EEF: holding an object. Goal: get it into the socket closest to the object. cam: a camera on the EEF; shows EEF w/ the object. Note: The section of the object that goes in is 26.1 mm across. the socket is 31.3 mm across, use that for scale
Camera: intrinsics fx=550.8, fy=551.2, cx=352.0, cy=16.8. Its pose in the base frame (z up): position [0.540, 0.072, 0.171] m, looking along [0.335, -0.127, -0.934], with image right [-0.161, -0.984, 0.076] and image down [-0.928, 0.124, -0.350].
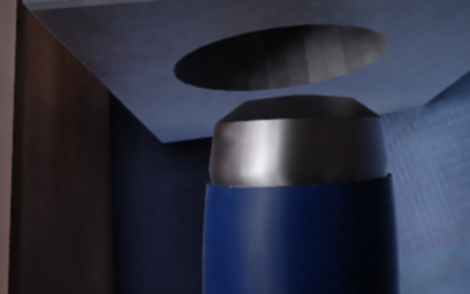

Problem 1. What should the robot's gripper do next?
Swing the object's rear end 6° right and 8° closer to the camera, pivoting on its leading end. Then slide it straight in.
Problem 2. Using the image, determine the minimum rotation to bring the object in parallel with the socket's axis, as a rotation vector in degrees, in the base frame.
[0, 8, 6]
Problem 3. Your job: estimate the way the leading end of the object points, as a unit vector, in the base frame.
[0.98, -0.11, 0.14]
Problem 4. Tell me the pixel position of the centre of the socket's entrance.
(284,62)
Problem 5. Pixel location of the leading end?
(299,93)
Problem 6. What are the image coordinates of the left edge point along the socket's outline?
(175,77)
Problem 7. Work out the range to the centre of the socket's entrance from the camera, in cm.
8.2 cm
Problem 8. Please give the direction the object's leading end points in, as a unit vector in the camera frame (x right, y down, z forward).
[-0.04, -0.98, 0.21]
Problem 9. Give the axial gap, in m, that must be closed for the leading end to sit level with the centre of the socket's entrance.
0.005 m
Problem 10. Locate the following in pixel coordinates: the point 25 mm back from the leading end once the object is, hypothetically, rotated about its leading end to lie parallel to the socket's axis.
(323,277)
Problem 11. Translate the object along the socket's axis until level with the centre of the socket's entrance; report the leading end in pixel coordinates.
(295,64)
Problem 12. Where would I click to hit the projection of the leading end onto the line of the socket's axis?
(288,93)
